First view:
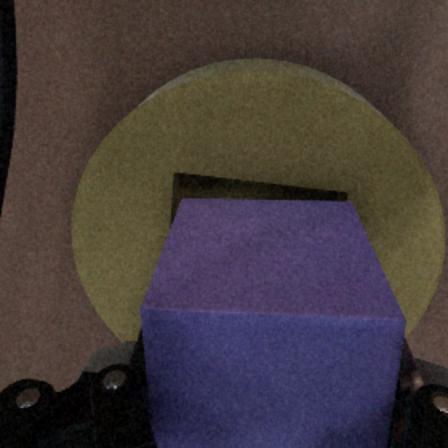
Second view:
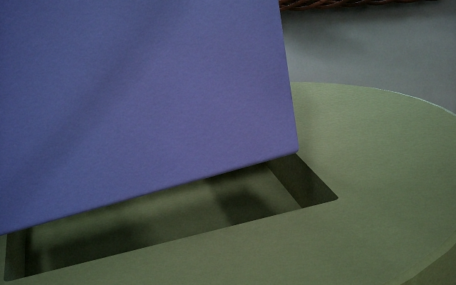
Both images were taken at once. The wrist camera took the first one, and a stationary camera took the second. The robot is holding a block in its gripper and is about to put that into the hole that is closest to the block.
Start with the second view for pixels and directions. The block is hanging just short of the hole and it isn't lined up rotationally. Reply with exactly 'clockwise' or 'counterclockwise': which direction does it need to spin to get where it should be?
clockwise
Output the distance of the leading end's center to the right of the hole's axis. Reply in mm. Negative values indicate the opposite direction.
-5.5
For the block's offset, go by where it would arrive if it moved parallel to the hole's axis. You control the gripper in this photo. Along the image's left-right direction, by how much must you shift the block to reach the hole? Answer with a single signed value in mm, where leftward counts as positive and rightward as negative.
-5.5 mm
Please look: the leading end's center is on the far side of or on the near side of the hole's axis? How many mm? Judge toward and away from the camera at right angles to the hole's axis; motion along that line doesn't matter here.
0.8 mm to the near side
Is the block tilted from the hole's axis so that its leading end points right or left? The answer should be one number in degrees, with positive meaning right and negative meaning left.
0
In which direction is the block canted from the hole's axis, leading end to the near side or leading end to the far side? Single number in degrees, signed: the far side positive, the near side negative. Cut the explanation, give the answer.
0
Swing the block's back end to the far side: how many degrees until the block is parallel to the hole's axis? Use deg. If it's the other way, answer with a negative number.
0
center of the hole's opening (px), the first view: x=249, y=258
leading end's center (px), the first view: x=264, y=271
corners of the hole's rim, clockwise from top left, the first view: x=173, y=172, x=348, y=192, x=317, y=335, x=165, y=313
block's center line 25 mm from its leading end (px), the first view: x=264, y=316
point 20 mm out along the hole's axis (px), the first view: x=248, y=289
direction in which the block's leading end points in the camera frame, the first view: [0.11, -0.35, 0.93]
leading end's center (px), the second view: x=121, y=150
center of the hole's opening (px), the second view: x=153, y=180
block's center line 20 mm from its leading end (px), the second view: x=102, y=63
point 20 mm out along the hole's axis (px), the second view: x=136, y=96
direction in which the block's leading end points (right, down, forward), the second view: [0.16, 0.93, 0.33]
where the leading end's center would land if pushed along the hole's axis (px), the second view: x=129, y=186
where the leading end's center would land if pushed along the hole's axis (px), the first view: x=263, y=258
